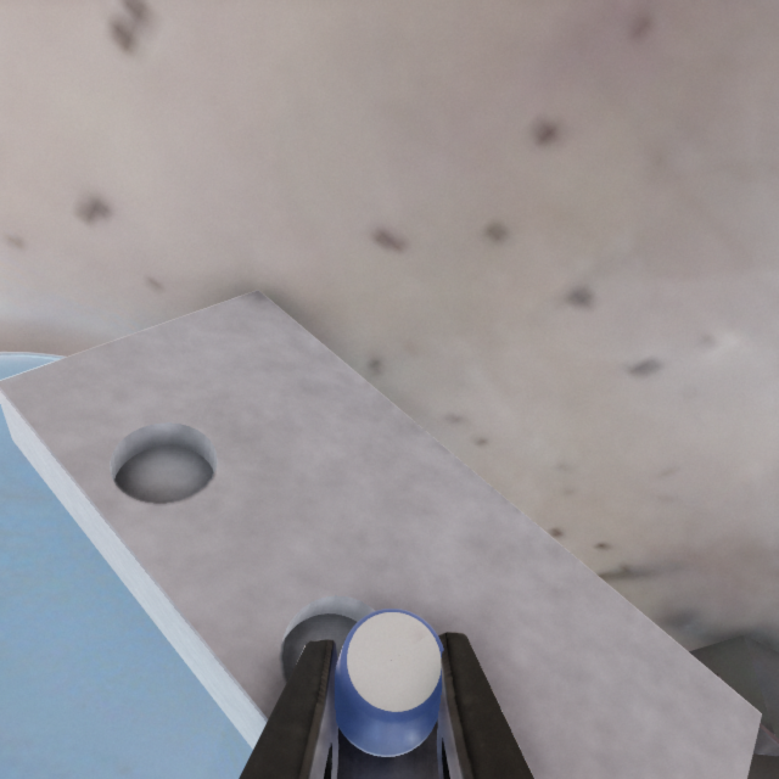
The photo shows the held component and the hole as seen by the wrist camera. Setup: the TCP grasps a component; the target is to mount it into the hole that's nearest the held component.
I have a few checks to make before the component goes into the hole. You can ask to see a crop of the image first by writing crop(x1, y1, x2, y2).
crop(170, 439, 510, 779)
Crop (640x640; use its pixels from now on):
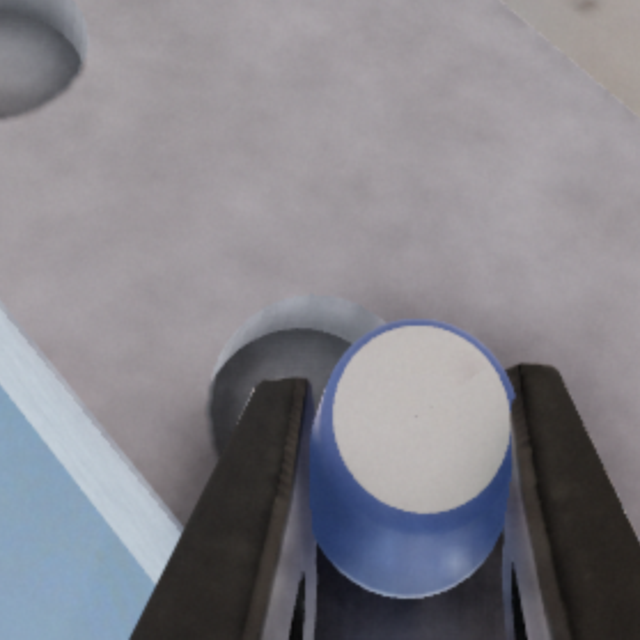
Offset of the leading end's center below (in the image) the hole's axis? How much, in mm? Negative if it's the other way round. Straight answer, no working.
9.0
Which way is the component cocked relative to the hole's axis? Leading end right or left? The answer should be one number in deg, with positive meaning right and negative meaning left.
10
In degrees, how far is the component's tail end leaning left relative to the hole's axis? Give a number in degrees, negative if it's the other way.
10
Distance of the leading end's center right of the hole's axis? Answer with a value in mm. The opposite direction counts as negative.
7.0
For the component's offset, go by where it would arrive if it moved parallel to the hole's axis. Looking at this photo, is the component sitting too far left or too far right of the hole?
It's sitting too far right.
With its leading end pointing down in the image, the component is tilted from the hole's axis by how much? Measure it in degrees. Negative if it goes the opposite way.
1
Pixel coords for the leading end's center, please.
(405, 475)
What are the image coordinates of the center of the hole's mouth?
(319, 403)
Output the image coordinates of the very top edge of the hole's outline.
(326, 295)
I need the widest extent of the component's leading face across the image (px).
230
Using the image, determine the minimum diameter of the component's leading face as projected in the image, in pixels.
208
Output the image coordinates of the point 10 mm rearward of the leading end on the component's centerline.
(415, 437)
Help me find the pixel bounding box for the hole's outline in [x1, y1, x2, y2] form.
[208, 295, 426, 530]
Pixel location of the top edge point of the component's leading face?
(406, 369)
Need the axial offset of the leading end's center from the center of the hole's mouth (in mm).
9.2
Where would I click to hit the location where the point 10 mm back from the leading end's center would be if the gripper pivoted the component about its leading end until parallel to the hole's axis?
(435, 440)
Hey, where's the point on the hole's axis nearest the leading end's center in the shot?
(338, 370)
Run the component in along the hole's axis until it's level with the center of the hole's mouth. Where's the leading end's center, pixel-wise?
(382, 504)
